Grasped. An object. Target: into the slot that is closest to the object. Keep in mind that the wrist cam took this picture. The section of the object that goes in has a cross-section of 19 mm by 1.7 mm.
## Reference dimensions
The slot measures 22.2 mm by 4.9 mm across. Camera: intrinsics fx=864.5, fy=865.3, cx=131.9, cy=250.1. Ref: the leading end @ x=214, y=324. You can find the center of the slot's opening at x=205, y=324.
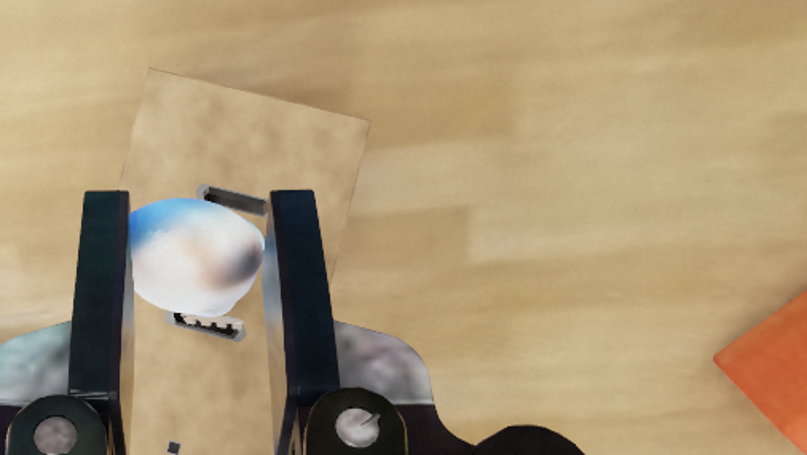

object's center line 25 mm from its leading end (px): x=211, y=315
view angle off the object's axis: 6°
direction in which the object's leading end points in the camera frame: [0.12, 0.18, 0.98]
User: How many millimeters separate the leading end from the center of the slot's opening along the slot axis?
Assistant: Unclear from nearly end-on: about 0 to 21 mm. A side view would settle it.
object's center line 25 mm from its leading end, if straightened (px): x=216, y=328
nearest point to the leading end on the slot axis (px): x=205, y=325
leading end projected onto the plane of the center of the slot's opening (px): x=213, y=323
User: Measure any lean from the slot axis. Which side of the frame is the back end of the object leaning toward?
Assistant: Left
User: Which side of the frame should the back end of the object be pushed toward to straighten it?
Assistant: Right
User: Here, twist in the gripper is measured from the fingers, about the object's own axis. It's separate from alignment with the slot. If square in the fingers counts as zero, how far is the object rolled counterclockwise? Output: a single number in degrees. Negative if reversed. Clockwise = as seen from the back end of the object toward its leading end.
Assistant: -8
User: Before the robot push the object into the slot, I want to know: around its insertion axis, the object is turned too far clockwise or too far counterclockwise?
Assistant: Too far counterclockwise
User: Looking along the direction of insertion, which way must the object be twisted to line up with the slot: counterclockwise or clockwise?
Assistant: clockwise
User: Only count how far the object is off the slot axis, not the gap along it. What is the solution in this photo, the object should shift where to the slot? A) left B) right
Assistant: A
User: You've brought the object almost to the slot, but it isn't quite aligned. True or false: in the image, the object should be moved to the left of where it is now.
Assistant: True
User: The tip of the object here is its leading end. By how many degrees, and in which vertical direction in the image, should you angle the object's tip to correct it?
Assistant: 8° up
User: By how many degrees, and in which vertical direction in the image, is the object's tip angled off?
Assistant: 8° down
